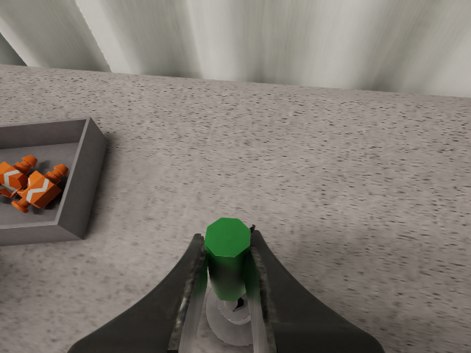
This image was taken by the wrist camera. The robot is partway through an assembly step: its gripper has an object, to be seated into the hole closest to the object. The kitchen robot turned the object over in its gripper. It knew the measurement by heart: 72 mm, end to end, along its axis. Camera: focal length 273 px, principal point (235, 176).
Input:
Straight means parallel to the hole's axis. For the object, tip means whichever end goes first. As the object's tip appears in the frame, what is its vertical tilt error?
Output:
Tip tilted down
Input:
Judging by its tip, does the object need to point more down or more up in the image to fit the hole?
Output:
up
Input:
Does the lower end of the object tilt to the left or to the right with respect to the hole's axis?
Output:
left
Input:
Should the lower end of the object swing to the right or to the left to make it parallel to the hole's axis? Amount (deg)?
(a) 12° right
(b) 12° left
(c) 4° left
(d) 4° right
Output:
d
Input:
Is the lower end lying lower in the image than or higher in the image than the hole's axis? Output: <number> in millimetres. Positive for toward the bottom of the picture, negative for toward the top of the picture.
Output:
5
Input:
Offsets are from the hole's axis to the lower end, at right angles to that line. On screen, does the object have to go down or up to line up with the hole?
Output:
Up
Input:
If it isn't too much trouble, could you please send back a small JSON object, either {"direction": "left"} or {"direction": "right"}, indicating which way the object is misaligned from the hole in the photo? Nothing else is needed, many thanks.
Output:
{"direction": "left"}
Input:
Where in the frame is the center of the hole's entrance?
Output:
(236, 298)
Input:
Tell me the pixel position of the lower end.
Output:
(231, 307)
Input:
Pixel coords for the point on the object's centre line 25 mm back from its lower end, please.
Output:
(230, 289)
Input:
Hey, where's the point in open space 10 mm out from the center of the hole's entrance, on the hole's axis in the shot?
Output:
(234, 296)
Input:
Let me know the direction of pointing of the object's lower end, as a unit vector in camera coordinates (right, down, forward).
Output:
[0.01, 0.70, 0.72]
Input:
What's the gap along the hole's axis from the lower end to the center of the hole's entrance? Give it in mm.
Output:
Hard to tell from nearly end-on: roughly 0 to 14 mm. A side view would settle it.
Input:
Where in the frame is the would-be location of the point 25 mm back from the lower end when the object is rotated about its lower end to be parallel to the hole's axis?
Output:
(226, 301)
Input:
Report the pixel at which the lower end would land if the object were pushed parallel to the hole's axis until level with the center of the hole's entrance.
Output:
(231, 308)
